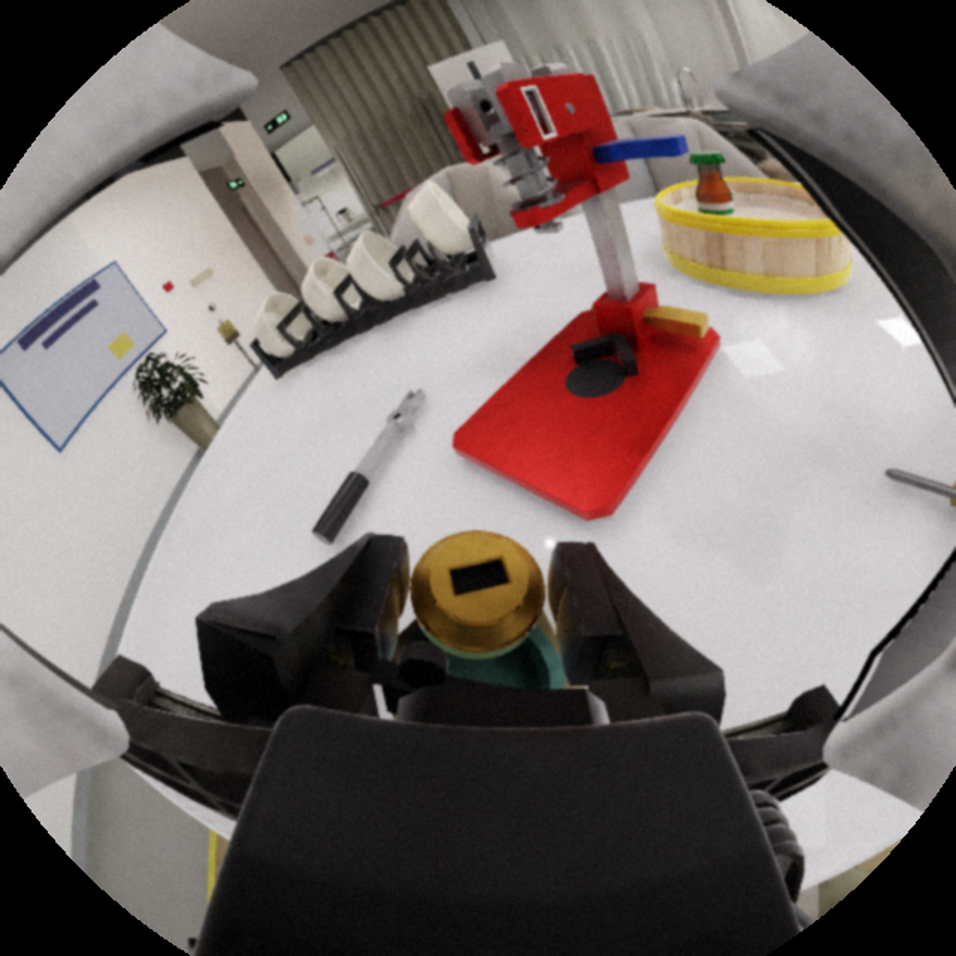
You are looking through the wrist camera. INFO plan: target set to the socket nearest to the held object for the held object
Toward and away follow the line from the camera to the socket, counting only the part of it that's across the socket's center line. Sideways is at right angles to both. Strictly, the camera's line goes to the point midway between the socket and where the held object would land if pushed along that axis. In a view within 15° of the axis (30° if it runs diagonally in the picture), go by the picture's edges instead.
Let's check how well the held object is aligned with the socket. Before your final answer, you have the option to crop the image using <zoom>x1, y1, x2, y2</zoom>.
<zoom>270, 400, 700, 830</zoom>
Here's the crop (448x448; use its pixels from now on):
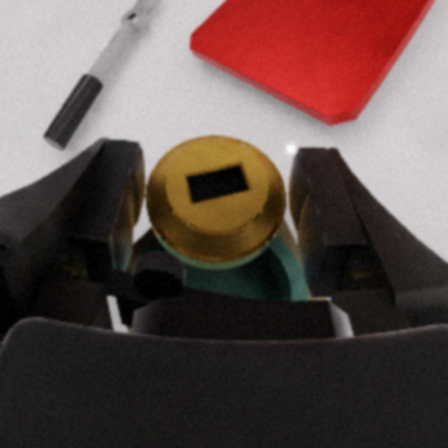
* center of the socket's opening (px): (221, 290)
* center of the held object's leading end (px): (215, 205)
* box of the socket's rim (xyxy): [148, 227, 291, 360]
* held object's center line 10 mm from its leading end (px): (216, 192)
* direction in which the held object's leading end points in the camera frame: [-0.04, 0.65, 0.76]
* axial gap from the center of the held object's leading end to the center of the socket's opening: 7 mm
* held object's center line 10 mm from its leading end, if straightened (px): (220, 190)
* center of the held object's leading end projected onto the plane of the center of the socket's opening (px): (212, 214)

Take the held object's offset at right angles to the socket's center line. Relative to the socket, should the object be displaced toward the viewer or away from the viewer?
Toward the viewer

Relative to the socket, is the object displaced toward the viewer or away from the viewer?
Away from the viewer

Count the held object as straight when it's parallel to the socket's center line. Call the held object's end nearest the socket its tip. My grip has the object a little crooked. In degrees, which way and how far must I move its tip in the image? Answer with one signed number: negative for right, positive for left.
4°

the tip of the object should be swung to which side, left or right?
left

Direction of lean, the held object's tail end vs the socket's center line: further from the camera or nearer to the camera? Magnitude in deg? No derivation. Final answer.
nearer, 6°

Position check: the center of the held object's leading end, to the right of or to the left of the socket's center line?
left

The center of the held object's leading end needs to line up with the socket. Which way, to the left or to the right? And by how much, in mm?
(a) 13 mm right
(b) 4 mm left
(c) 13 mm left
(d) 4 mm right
a
